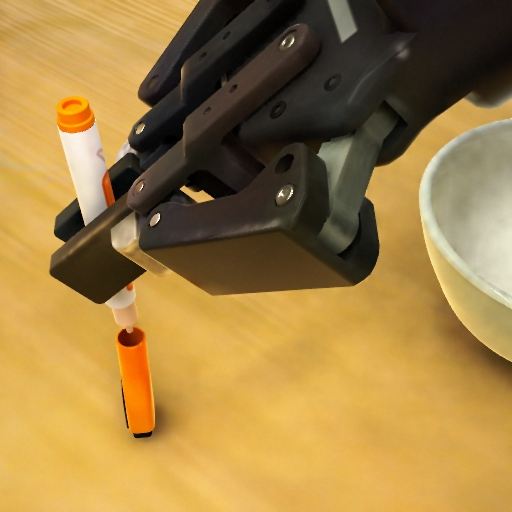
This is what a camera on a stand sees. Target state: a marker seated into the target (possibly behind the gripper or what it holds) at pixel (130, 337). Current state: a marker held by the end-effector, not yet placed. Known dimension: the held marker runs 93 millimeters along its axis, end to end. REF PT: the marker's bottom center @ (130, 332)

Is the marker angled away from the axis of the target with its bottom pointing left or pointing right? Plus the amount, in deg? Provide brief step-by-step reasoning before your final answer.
Bottom at (130, 332)
50 mm back along its center line: (104, 223)
If it were straight, that would be at (115, 222)
The difference has a component of 11.3 px left
At about 3.35 px/mm, that's 11.3 / 3.35 = 3.4 mm
Its back end leans asin(3.4 / 50) = 4° that way, so its bottom points right
Answer: Right, 4°
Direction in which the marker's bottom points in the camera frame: [0.06, 0.72, 0.69]
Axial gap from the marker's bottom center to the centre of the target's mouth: 2.2 mm
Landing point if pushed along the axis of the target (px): (130, 336)
